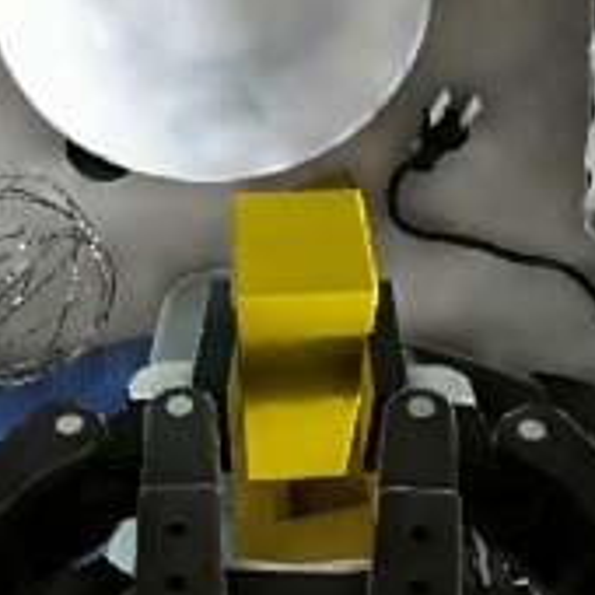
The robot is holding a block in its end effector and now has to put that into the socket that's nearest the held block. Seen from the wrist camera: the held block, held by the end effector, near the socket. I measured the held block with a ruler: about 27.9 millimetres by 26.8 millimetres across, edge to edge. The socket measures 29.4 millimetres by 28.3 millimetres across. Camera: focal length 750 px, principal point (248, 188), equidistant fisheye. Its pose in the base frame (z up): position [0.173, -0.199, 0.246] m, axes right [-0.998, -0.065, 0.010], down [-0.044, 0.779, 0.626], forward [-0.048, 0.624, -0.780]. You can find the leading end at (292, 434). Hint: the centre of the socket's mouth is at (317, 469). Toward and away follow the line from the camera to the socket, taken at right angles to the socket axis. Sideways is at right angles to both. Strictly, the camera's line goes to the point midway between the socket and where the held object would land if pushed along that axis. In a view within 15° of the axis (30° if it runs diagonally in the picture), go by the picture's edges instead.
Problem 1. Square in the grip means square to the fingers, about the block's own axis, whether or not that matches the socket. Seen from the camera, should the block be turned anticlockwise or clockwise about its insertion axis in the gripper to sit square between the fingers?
Clockwise

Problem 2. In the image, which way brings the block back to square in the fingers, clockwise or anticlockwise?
clockwise

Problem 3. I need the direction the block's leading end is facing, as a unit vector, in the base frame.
[-0.09, 0.99, -0.10]

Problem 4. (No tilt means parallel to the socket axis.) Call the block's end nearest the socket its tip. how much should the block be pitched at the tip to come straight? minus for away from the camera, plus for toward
+17°

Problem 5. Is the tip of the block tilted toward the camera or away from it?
away

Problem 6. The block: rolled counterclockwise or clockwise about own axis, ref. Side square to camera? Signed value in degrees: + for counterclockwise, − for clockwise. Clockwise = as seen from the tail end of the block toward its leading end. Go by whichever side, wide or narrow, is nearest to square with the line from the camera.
6

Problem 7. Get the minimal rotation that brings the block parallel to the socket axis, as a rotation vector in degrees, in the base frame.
[5, 3, 23]

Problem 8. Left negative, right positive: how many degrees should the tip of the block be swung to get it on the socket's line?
17°

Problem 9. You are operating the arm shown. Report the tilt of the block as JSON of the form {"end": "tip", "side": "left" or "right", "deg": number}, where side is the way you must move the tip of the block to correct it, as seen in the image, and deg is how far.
{"end": "tip", "side": "right", "deg": 17}

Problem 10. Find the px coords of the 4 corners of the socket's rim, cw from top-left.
(272, 439), (357, 417), (367, 502), (274, 523)

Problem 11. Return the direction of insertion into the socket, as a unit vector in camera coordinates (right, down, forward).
[0.41, 0.71, 0.57]

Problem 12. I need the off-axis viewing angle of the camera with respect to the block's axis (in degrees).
27°

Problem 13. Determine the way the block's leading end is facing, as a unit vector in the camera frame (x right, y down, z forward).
[0.03, 0.71, 0.70]

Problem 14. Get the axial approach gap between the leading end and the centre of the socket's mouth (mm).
18.8 mm

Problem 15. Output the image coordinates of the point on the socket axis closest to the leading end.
(293, 440)
